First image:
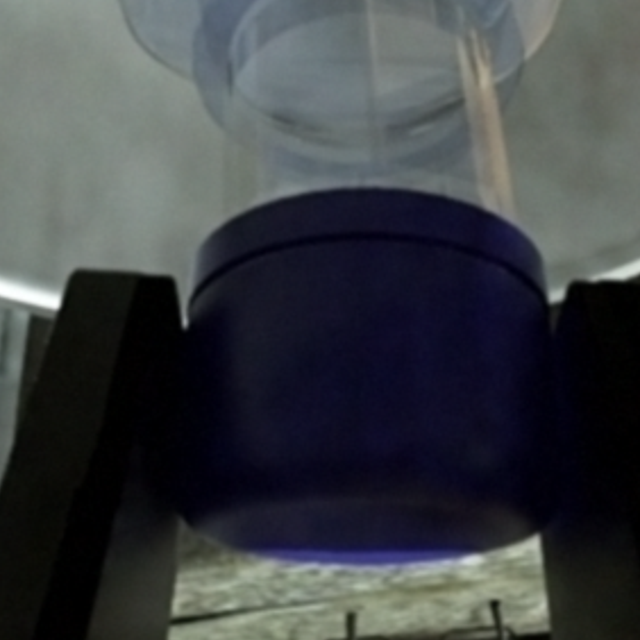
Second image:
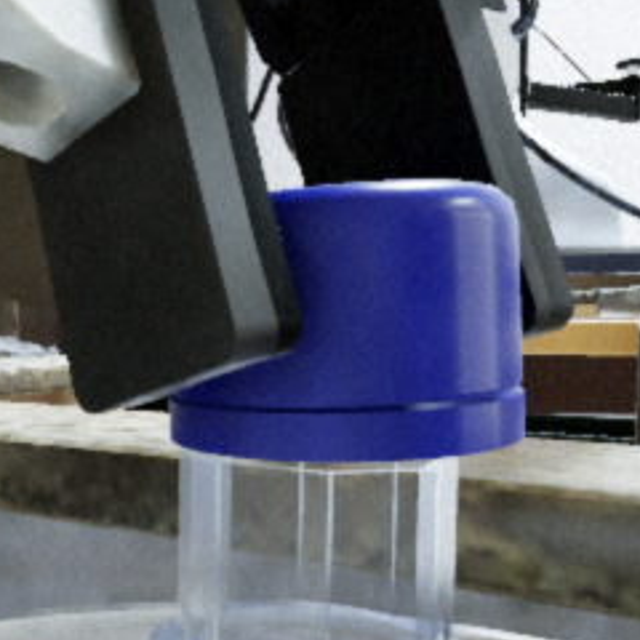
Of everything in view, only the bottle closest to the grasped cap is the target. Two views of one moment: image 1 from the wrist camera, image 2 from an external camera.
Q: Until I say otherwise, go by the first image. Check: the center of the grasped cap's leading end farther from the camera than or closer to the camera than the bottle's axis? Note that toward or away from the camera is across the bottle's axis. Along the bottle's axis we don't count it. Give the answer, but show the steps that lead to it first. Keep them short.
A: The first image: leading end at (369, 292), bottle at (373, 254)
The second image: leading end at (337, 431), bottle at (314, 451)
Let g be the gap along the axis, d the offset away from the first image's camera, and s the offset to the right in the first image
s ≈ -0.6 mm
In the first image it looks 3.4 mm out along the axis: 0.85 g + 0.52 d = 3.4
In the second image it looks 2.0 mm across the axis (right is positive): 0.81 d + 0.59 s = 2.0
Solving: g = 2.2 mm, d = 2.9 mm
=> Farther
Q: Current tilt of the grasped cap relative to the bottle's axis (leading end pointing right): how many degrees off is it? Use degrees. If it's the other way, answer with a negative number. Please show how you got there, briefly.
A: Leading end at (369, 292)
20 mm back along its center line: (369, 511)
If it were straight, that would be at (384, 511)
The difference has a component of 14.8 px left
At about 12.5 px/mm, that's 14.8 / 12.5 = 1.2 mm
Its rear end leans asin(1.2 / 20) = 3° that way, so its leading end points right
=> 3
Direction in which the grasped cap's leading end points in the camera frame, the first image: [-0.01, -0.90, 0.43]
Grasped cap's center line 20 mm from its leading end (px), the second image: (330, 219)
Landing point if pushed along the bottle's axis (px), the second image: (337, 454)
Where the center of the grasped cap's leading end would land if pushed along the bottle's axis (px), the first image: (367, 271)
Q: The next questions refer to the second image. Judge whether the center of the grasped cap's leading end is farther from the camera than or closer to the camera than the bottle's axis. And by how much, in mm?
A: Closer, 2.2 mm
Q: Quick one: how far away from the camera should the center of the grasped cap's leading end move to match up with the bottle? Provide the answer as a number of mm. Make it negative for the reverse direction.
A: 2.2
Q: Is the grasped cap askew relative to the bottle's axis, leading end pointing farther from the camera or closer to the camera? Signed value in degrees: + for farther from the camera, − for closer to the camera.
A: 2
